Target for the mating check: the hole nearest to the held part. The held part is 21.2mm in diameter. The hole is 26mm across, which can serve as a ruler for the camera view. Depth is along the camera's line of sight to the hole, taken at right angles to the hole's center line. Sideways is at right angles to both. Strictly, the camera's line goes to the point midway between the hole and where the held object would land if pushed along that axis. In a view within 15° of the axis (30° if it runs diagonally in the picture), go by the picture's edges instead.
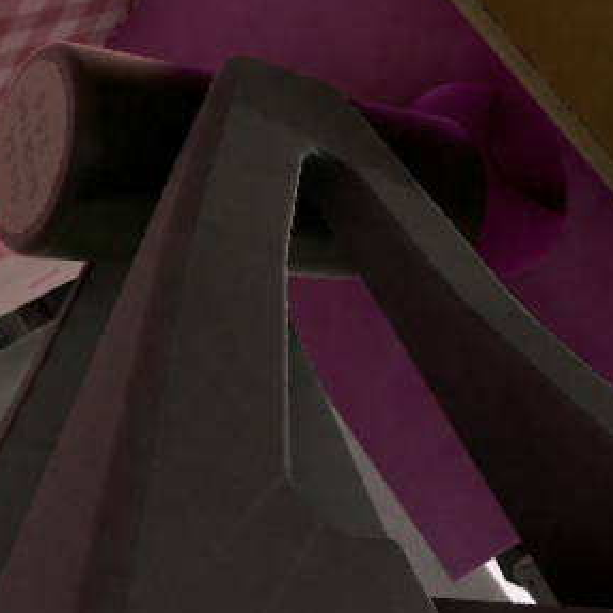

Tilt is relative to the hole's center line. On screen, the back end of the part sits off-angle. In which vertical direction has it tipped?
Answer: Up

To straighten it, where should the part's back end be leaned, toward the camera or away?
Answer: It should be leaned toward the camera.

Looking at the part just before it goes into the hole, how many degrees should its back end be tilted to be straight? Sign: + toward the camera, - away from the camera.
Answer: +5°

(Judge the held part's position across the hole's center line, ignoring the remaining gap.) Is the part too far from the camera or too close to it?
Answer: Too far from the camera, by 4.1 mm.
